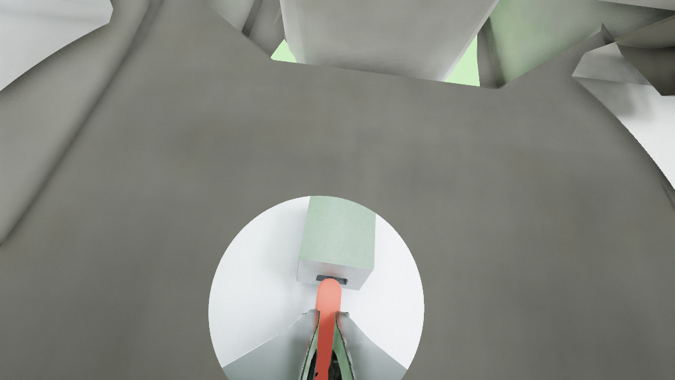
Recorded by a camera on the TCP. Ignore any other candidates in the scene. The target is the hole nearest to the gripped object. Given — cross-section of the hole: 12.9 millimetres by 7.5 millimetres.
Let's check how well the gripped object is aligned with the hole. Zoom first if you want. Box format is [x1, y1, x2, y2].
[260, 220, 410, 370]
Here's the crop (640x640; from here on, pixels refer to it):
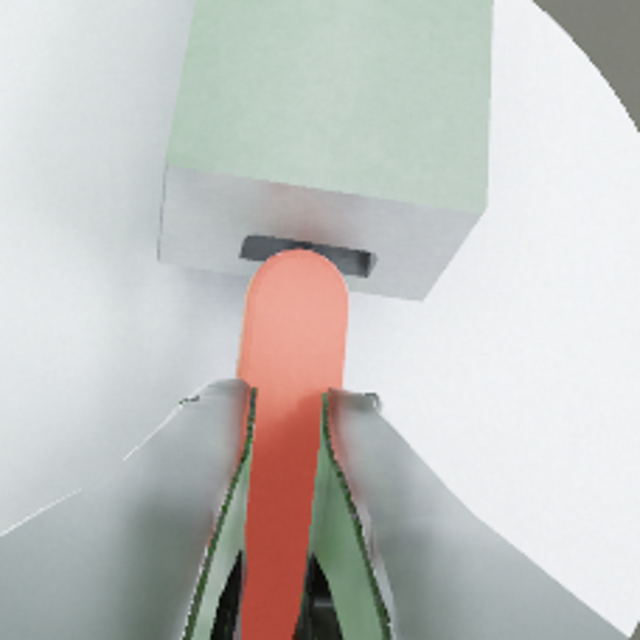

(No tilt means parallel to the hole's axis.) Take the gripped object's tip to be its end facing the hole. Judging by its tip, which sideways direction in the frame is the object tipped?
Left

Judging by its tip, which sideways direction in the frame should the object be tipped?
Right
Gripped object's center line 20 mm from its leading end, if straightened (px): (273, 485)

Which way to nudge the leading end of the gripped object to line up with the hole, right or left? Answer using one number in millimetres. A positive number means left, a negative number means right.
-0.7

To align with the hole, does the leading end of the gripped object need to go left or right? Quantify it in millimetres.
0.7 mm right
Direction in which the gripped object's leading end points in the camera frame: [0.08, -0.90, 0.42]
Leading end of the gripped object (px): (301, 251)

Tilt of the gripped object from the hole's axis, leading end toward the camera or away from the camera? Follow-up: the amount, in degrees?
11° toward

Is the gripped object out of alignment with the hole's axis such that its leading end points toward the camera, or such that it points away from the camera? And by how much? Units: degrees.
11° toward
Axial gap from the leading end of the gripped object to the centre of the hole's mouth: 0.7 mm
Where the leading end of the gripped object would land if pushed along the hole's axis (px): (302, 243)
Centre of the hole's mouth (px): (308, 256)
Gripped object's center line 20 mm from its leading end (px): (280, 489)

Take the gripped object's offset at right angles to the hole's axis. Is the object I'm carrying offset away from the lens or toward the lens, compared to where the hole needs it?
It's offset toward the lens.

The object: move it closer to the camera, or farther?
Farther

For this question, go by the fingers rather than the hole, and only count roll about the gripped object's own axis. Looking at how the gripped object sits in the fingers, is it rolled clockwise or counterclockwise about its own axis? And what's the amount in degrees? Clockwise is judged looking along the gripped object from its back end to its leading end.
5° clockwise
